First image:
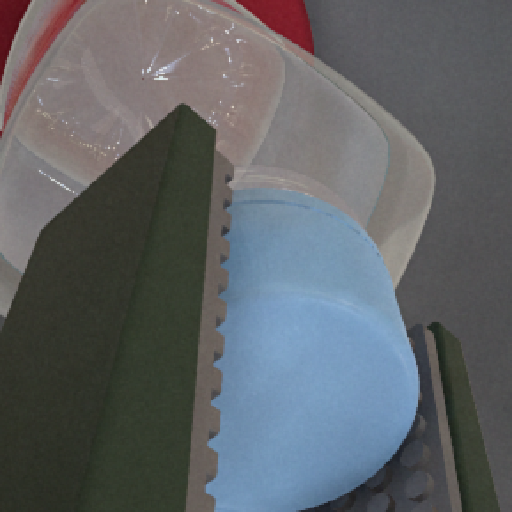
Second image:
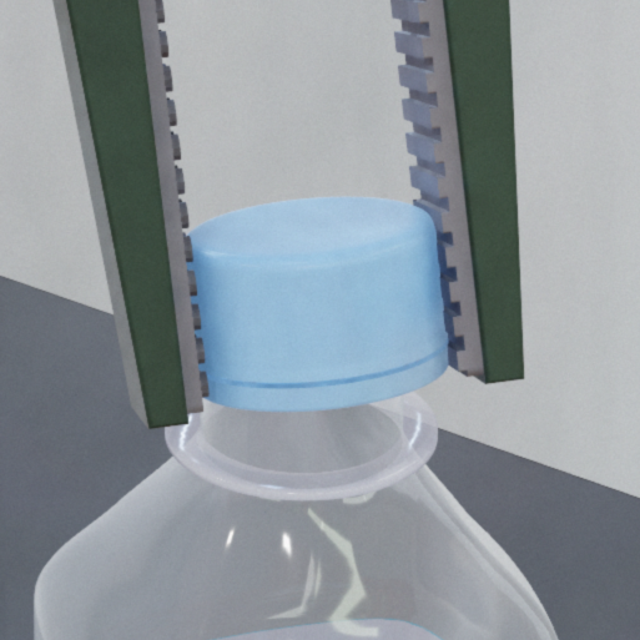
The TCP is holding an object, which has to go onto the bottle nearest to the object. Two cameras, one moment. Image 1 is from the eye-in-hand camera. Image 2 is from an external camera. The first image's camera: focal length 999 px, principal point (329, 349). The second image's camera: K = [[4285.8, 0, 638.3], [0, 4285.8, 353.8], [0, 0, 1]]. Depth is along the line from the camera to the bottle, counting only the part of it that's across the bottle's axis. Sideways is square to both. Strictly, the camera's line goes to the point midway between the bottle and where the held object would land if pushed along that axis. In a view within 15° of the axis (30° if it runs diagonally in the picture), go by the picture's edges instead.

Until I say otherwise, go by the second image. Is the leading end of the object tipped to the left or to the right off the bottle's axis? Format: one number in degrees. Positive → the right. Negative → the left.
6.4

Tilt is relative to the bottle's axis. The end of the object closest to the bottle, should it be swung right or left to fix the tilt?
It should be swung left.

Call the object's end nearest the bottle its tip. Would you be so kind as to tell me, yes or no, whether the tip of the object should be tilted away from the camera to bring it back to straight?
Yes

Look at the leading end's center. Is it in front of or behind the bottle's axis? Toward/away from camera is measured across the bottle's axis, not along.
in front

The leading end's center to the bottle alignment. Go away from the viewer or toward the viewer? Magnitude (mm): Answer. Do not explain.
0.8 mm away

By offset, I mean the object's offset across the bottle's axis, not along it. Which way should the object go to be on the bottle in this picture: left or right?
left

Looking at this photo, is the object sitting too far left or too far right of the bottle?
It's sitting too far right.
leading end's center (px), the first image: (254, 307)
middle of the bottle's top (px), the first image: (249, 301)
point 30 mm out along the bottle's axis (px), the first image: (307, 420)
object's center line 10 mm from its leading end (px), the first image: (263, 361)
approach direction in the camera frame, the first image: [-0.25, -0.42, 0.87]
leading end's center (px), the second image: (321, 374)
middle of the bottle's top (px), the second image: (301, 423)
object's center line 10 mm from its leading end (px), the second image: (314, 296)
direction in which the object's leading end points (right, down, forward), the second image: [0.07, 0.96, 0.28]
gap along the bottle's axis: 7.3 mm
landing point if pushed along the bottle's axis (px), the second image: (320, 427)
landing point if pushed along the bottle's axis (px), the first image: (243, 284)
